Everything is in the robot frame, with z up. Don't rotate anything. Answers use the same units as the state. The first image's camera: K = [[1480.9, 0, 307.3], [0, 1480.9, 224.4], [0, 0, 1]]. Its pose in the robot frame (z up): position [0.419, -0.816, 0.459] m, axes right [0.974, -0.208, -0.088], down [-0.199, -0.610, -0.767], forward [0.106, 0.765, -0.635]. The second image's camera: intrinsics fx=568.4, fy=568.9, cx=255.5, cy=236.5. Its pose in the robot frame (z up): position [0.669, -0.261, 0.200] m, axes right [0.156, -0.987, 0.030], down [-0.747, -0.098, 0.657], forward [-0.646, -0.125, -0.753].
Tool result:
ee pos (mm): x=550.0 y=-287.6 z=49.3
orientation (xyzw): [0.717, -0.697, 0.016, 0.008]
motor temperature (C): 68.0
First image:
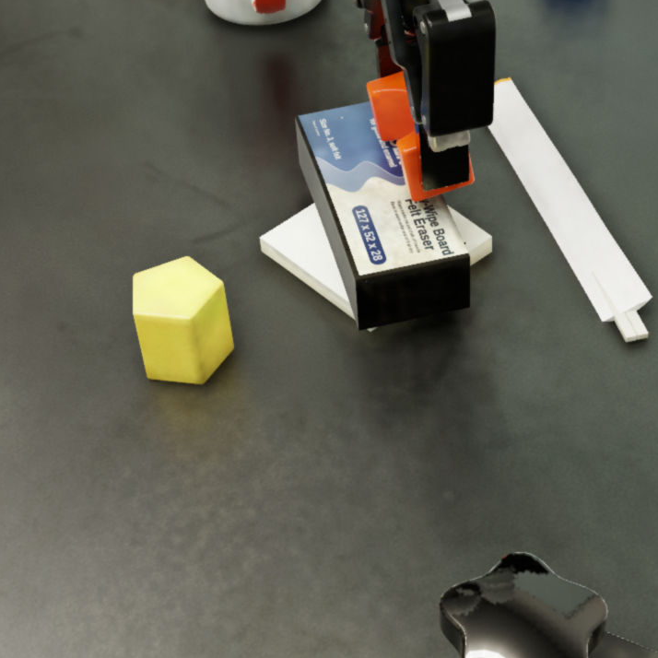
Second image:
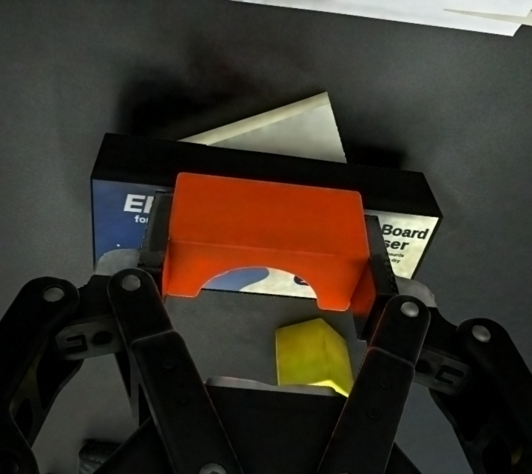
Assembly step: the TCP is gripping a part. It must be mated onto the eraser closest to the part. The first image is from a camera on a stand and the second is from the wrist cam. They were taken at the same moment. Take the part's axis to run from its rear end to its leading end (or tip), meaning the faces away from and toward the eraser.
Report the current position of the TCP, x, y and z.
x=550.0 y=-287.6 z=49.3
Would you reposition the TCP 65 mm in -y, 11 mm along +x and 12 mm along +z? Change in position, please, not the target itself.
x=11.0 y=-65.0 z=12.0
